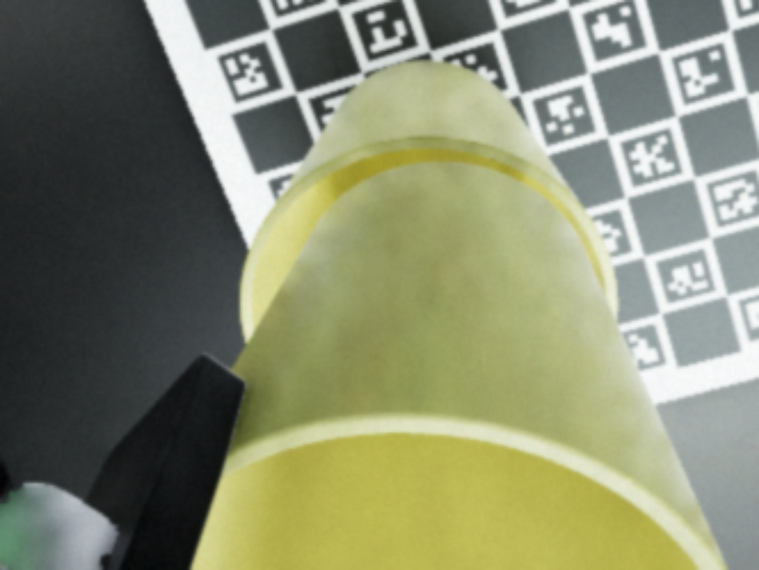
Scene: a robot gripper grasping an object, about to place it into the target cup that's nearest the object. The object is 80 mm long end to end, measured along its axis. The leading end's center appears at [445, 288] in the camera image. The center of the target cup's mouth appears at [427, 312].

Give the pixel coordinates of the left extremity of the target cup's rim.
[251, 315]

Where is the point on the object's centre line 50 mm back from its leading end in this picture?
[434, 484]

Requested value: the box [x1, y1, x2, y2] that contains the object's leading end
[302, 158, 591, 406]

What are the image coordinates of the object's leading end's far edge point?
[448, 406]

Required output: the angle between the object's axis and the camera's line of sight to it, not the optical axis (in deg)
34°

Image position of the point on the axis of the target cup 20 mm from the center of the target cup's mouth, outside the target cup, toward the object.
[428, 373]

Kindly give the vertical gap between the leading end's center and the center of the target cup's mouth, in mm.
4.8 mm

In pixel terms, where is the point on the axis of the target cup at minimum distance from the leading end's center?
[427, 326]

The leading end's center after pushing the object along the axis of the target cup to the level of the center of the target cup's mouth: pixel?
[444, 275]

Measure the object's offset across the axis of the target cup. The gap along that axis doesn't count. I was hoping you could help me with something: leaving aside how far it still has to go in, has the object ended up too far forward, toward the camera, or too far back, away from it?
forward

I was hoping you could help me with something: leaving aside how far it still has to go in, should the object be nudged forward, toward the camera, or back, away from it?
back

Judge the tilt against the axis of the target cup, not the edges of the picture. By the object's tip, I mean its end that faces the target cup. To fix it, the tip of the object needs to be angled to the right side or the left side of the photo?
It needs to be angled to the left side.

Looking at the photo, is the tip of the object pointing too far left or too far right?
It's pointing too far right.

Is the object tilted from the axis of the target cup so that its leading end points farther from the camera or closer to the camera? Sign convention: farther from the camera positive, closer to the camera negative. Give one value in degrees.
-3

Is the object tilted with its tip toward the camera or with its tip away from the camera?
It's tilted 3° with its tip toward the camera.

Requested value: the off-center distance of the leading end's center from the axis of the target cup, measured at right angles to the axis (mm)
9.3 mm
